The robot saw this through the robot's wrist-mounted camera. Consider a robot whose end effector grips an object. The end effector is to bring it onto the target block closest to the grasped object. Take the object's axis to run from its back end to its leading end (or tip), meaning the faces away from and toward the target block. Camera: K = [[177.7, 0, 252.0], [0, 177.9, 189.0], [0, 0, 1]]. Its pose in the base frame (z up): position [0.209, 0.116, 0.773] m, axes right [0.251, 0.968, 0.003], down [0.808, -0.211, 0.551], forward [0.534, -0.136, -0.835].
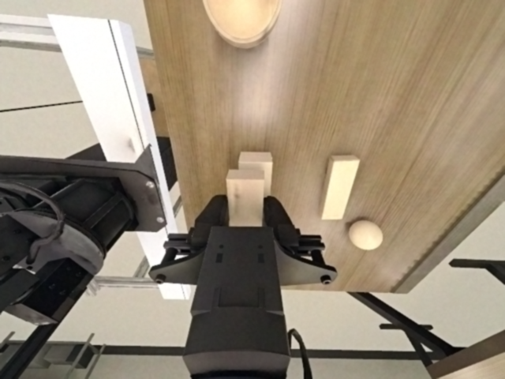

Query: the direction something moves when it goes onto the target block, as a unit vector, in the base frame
[0.00, 0.00, -1.00]

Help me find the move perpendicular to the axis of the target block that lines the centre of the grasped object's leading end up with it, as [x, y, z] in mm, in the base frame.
[3.2, 7.4, 0.0]

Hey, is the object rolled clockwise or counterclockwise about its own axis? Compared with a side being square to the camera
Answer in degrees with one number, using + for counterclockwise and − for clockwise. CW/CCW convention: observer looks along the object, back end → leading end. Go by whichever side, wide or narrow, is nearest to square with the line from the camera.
2

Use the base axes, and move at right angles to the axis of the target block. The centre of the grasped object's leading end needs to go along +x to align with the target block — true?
Yes

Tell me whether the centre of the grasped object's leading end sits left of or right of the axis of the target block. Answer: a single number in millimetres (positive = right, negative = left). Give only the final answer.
-8.0

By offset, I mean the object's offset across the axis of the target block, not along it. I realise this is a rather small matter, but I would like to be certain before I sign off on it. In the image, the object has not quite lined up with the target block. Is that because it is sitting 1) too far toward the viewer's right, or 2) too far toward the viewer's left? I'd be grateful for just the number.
2
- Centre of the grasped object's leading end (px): [246, 200]
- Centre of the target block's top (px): [255, 191]
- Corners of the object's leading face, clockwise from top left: [228, 169], [264, 170], [260, 225], [231, 224]
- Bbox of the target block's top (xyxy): [237, 162, 273, 215]
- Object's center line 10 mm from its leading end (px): [245, 207]
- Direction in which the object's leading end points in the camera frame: [0.00, -0.56, 0.83]
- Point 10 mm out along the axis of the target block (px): [255, 197]
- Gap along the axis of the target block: 15.6 mm
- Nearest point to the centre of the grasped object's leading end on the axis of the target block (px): [255, 201]
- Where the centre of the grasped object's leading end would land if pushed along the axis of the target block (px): [246, 190]
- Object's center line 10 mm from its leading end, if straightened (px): [246, 207]
